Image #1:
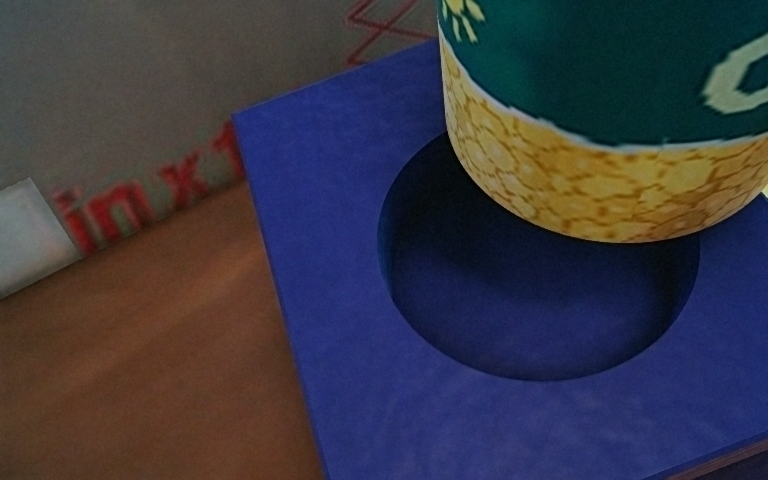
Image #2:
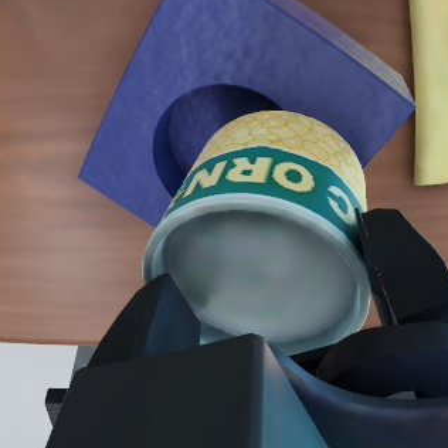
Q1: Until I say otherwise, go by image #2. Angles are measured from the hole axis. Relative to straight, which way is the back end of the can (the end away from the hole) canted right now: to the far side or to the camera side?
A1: Far side
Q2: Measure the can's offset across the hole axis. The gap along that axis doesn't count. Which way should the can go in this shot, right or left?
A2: It should go left.
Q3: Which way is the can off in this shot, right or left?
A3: It's off to the right.
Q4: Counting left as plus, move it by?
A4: 23.5 mm
